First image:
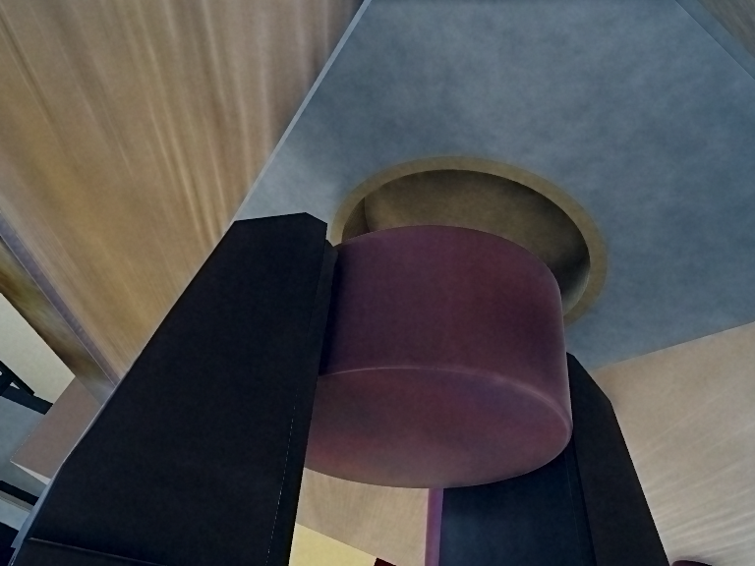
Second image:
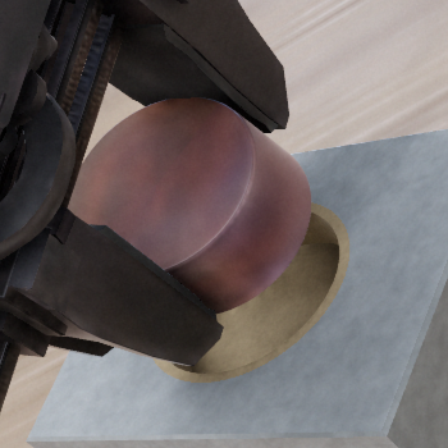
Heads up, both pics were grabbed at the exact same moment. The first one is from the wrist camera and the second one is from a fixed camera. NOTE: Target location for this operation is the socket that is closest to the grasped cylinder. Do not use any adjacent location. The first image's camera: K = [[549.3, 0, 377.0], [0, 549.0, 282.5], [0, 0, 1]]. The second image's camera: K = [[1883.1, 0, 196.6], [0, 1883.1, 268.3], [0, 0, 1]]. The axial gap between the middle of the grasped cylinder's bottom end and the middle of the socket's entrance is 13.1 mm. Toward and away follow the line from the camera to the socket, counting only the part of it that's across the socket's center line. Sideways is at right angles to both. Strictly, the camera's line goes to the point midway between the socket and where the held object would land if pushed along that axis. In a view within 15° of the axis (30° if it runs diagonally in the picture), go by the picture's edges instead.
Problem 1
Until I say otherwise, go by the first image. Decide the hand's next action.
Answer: Tilt the grasped cylinder's rear end 14° left, pivoting on its leading end. Move the grasped cylinder 3 mm right and 4 mm farther from the camera. Then guide it straight in.
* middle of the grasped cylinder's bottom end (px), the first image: x=414, y=317
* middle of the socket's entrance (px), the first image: x=453, y=269
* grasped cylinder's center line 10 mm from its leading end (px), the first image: x=407, y=384
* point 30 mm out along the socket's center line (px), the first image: x=386, y=447
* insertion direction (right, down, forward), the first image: [0.35, -0.75, 0.56]
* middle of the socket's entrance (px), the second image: x=244, y=289
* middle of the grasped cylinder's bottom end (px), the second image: x=217, y=227
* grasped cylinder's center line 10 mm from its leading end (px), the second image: x=183, y=203
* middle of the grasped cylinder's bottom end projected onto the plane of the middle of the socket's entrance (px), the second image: x=261, y=270
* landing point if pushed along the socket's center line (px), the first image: x=441, y=248
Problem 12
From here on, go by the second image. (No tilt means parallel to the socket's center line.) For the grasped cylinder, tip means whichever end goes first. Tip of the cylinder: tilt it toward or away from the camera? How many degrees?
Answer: Toward, 12°
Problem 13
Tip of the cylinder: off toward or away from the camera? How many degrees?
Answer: Away, 12°
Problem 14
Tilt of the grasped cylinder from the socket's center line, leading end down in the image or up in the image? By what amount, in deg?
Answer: 6° up
